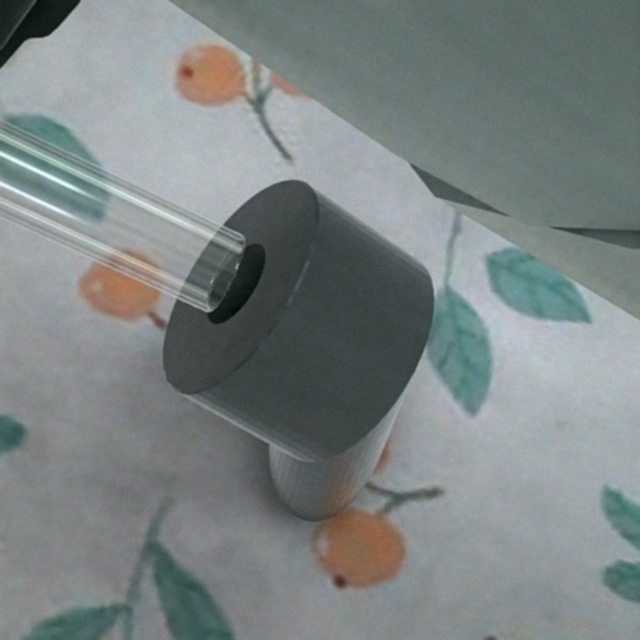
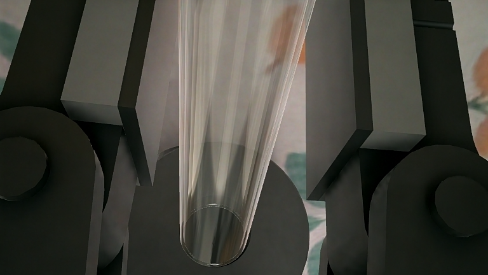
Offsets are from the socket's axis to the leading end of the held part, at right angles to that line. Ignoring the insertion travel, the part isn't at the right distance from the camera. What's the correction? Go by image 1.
Move it farther from the camera.
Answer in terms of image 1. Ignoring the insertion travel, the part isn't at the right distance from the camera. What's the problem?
It's too close to the camera.
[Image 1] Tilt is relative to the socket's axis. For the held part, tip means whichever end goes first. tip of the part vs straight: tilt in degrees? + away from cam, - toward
-11°
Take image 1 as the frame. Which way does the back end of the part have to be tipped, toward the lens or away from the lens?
Toward the lens
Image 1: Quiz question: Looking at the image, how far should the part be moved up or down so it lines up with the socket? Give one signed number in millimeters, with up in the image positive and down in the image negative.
-0.6 mm
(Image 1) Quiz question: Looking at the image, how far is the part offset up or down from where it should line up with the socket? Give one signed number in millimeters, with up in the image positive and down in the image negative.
+0.6 mm
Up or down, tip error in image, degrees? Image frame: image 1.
Up 7°
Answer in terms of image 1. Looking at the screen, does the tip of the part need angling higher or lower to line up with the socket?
Lower
